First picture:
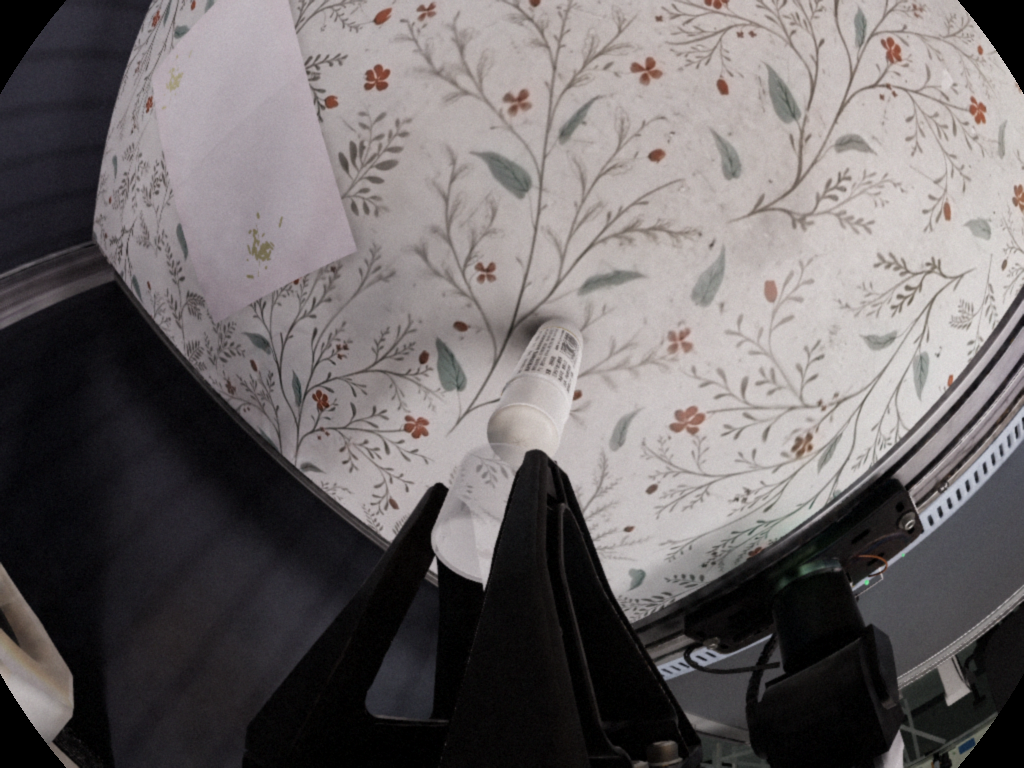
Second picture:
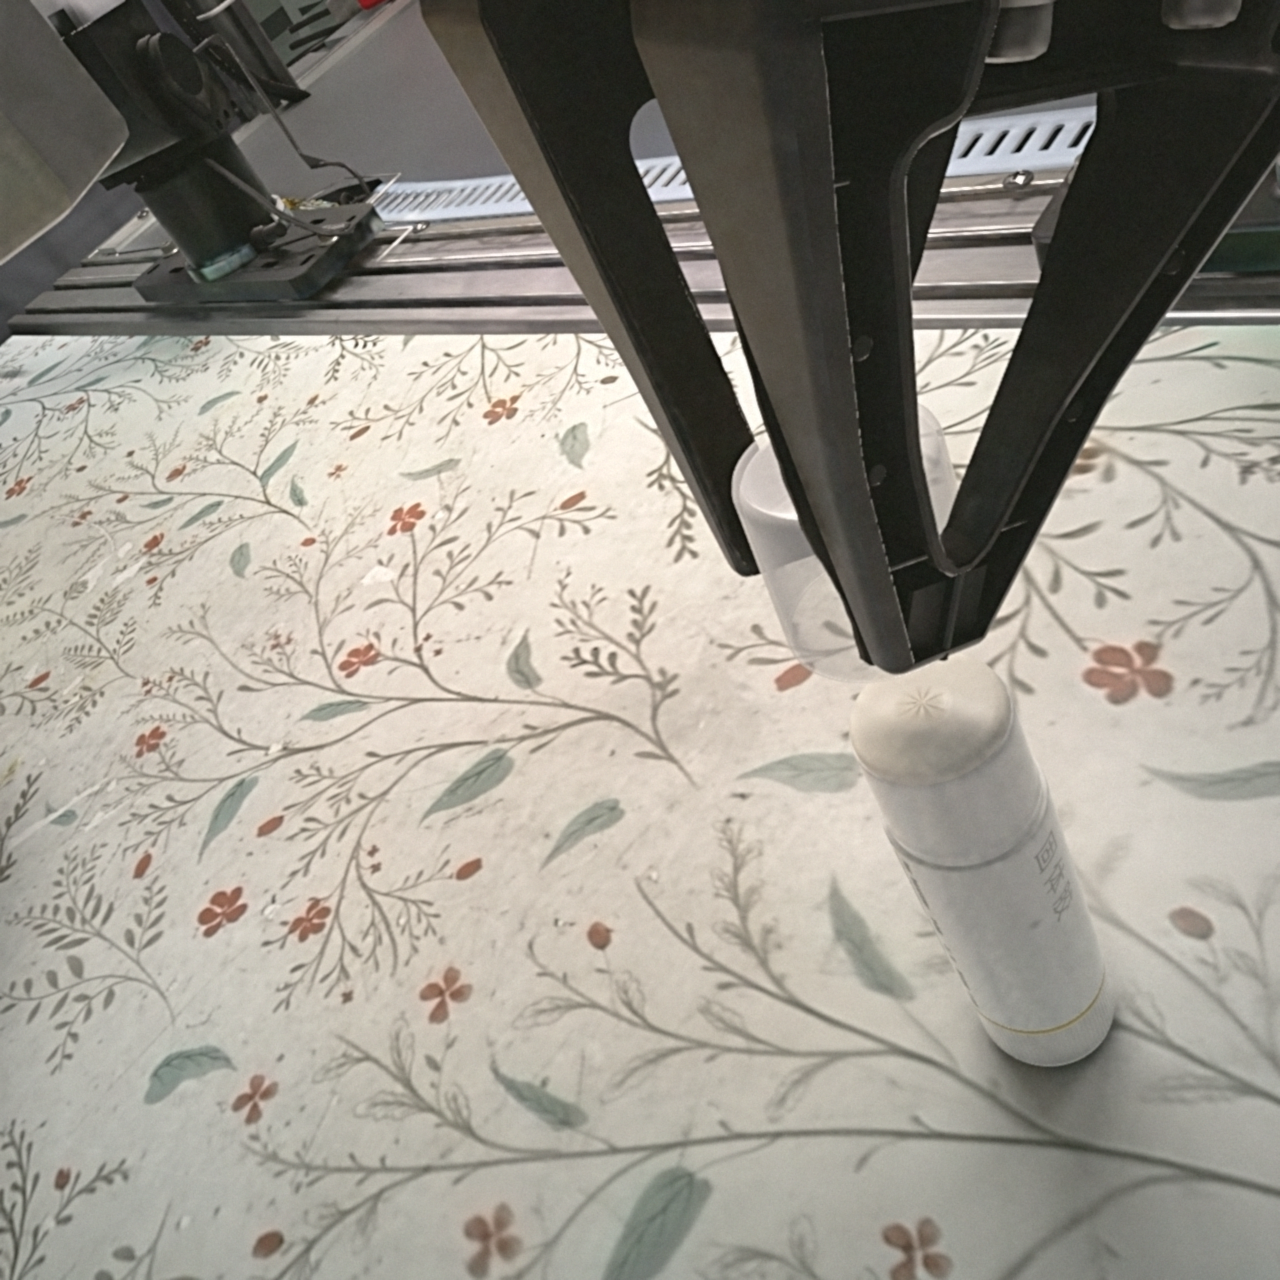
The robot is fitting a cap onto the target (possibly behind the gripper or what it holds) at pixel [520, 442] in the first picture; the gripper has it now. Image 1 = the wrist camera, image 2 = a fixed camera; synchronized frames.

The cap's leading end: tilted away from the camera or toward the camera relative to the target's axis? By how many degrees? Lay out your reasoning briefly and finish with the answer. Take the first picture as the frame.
Leading end at [505, 481]
20 mm back along its center line: [488, 537]
If it were straight, that would be at [484, 534]
The difference has a component of 1.9 px away from the camera
At about 2.73 px/mm, that's 1.9 / 2.73 = 0.7 mm
Its tail end leans asin(0.7 / 20) = 2° that way, so its leading end points toward the camera
=> Toward, 2 deg
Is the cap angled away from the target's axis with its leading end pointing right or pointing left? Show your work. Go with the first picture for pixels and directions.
Leading end at [505, 481]
20 mm back along its center line: [488, 537]
If it were straight, that would be at [484, 534]
The difference has a component of 5.5 px right
At about 4.35 px/mm, that's 5.5 / 4.35 = 1.3 mm
Its tail end leans asin(1.3 / 20) = 4° that way, so its leading end points left
=> Left
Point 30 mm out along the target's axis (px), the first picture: [493, 508]
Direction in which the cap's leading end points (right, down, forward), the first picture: [0.18, -0.48, 0.86]
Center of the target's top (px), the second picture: [922, 702]
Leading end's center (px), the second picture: [883, 610]
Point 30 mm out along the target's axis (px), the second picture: [860, 552]
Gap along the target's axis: 19.1 mm
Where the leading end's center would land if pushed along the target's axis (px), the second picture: [921, 702]
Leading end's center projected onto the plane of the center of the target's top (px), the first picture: [520, 442]
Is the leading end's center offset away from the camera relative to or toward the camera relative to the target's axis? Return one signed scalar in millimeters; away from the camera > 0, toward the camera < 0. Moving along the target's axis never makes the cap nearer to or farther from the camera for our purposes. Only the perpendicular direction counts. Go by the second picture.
0.2
